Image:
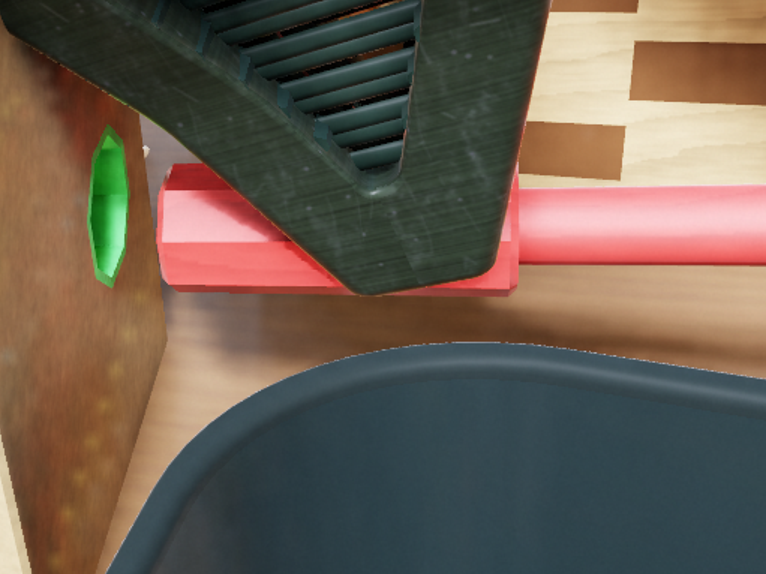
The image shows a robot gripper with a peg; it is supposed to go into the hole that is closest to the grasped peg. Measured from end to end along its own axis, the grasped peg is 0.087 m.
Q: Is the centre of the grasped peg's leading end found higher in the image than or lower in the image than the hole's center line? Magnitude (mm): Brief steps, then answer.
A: Leading end at (169, 228), hole at (109, 207)
Gap along the axis ≈ 7.2 mm
Pushed straight in, it lands at (108, 227)
Its miss has a component of 20.6 px down in the image
Scale that way ≈ 8.43 px/mm
Offset = 20.6 / 8.43 = 2.4 mm
Answer: 2.4 mm lower

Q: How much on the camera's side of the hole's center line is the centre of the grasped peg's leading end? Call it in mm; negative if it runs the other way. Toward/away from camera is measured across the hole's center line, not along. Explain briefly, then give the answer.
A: Leading end at (169, 228), hole at (109, 207)
Gap along the axis ≈ 7.2 mm
Pushed straight in, it lands at (108, 227)
Its miss has a component of 1.2 px closer to the camera
Scale that way ≈ 2.16 px/mm
Offset = 1.2 / 2.16 = 0.6 mm
Answer: 0.6

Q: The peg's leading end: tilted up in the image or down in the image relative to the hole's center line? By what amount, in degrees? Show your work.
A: Leading end at (169, 228)
50 mm back along its center line: (675, 225)
If it were straight, that would be at (675, 238)
The difference has a component of 13.0 px up in the image
At about 10.06 px/mm, that's 13.0 / 10.06 = 1.3 mm
Its back end leans asin(1.3 / 50) = 1° that way, so its leading end points down in the image
Answer: 1° down

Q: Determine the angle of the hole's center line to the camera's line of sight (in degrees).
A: 75
